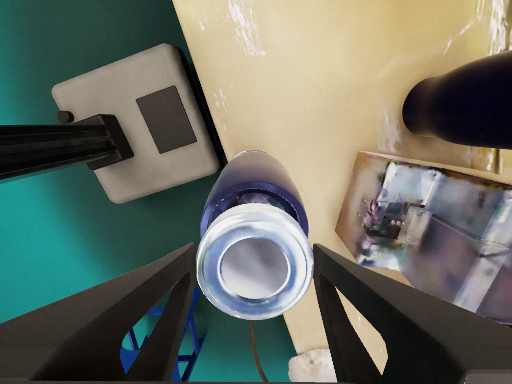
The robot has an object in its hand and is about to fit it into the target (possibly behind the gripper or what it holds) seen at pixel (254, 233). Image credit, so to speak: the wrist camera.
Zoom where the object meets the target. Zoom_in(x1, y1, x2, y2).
zoom_in(180, 140, 370, 330)
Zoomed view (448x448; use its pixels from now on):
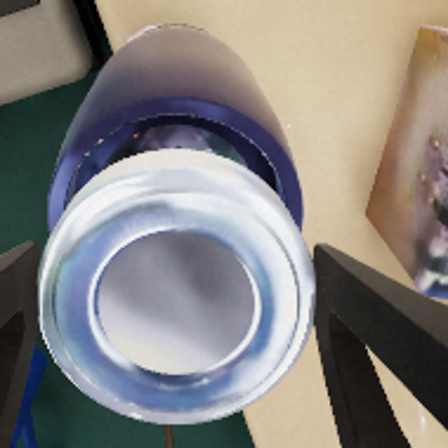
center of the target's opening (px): (175, 221)
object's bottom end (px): (176, 272)
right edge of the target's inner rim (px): (287, 221)
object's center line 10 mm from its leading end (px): (176, 294)
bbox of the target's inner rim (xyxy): [65, 114, 286, 313]
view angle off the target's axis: 28°
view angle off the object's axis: 27°
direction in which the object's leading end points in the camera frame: [0.00, -0.20, 0.98]
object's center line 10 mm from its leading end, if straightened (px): (176, 298)
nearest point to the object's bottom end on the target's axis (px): (175, 269)
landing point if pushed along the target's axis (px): (176, 223)

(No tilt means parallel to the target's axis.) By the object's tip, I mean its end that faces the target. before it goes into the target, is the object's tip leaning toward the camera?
no

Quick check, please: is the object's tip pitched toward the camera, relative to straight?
No
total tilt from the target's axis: 6°
